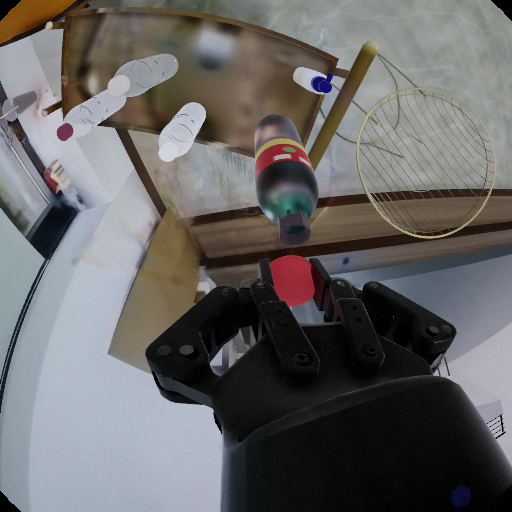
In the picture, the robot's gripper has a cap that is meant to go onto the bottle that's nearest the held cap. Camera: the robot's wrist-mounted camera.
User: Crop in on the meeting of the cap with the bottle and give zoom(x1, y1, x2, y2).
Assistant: zoom(220, 200, 330, 310)
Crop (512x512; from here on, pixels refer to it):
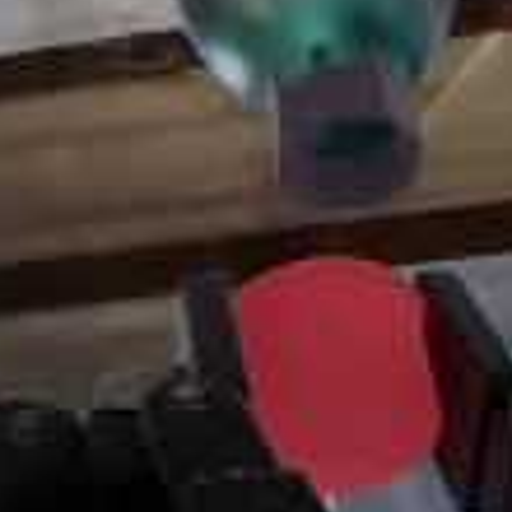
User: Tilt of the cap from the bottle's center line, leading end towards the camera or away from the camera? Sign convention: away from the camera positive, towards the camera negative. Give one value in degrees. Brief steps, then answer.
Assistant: If it were straight, the cap would be seen about 55° from end-on
It's seen about 51° from end-on
Its rear end leans 55 - 51 = 4° towards the camera, so its leading end points away from the camera
Answer: 4
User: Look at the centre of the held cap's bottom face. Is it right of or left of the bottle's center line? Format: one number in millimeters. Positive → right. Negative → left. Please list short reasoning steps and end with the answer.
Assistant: Leading end at (320, 330), bottle at (348, 164)
Gap along the axis ≈ 33.7 mm
Pushed straight on, it lands at (299, 170)
Its miss has a component of 49.6 px left
Scale that way ≈ 5.84 px/mm
Offset = 49.6 / 5.84 = 8.5 mm
Answer: -8.5
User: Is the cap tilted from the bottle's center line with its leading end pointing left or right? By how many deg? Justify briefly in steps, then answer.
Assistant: Leading end at (320, 330)
20 mm back along its center line: (336, 439)
If it were straight, that would be at (334, 445)
The difference has a component of 3.3 px right
At about 7.09 px/mm, that's 3.3 / 7.09 = 0.5 mm
Its rear end leans asin(0.5 / 20) = 1° that way, so its leading end points left
Answer: Left, 1°
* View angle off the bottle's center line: 47°
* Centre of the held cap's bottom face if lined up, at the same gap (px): (376, 324)
